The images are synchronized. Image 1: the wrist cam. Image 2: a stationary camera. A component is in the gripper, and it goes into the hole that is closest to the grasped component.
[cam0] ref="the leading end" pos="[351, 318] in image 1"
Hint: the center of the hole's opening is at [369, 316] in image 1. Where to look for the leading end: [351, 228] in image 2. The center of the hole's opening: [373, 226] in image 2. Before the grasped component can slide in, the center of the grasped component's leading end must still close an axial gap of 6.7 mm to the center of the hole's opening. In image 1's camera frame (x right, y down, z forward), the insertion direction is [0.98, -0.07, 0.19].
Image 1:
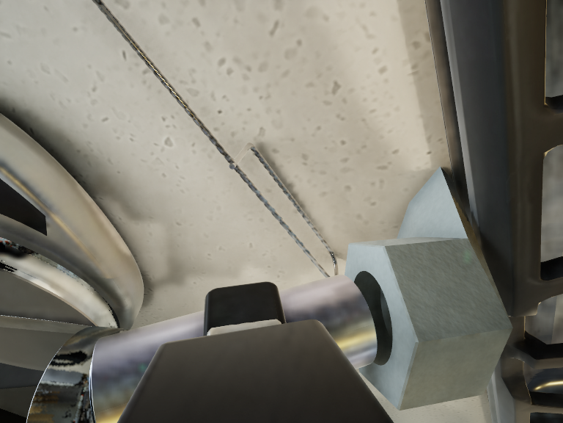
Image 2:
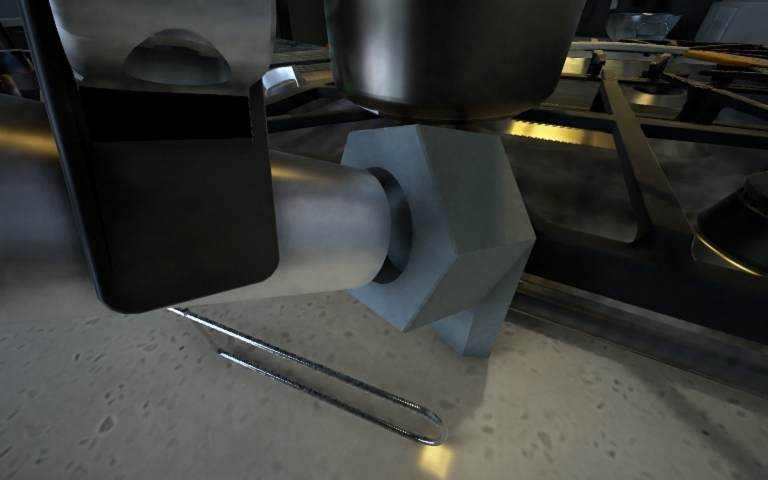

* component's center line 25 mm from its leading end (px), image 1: [284, 338]
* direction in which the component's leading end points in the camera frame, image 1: [0.94, -0.18, 0.29]
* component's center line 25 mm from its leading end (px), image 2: [252, 223]
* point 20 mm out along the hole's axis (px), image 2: [303, 234]
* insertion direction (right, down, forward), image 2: [0.81, -0.12, 0.58]
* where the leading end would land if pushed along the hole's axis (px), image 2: [373, 226]
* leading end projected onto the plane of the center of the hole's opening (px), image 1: [369, 315]

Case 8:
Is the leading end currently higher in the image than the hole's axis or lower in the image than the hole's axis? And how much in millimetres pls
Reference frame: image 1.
higher, 0.3 mm

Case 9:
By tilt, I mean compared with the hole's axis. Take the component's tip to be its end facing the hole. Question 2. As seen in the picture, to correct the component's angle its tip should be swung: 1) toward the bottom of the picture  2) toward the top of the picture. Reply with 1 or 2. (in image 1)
1

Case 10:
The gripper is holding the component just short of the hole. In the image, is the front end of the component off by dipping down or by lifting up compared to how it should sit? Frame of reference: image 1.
up

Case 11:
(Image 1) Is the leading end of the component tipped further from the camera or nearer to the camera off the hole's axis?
further
